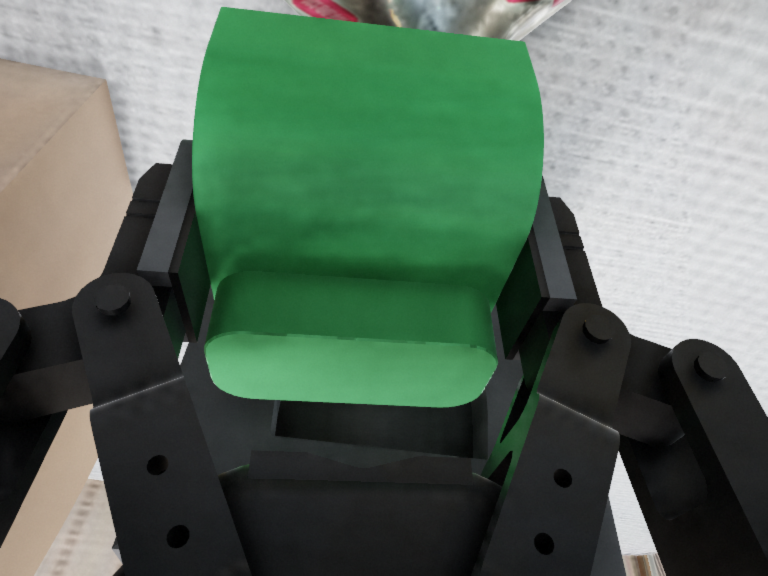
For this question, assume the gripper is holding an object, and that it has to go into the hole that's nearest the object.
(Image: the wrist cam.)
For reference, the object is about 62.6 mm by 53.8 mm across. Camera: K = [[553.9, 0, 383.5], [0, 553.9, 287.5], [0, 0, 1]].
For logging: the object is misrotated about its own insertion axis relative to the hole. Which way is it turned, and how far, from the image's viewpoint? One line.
counterclockwise 4 degrees

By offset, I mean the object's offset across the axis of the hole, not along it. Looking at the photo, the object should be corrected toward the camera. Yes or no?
No

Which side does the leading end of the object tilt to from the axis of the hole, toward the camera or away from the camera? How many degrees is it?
5° away
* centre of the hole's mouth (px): [385, 366]
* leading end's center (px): [350, 309]
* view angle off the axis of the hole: 35°
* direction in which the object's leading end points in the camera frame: [-0.12, 0.60, 0.79]
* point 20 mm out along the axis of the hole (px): [394, 326]
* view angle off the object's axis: 35°
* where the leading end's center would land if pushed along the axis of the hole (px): [342, 374]
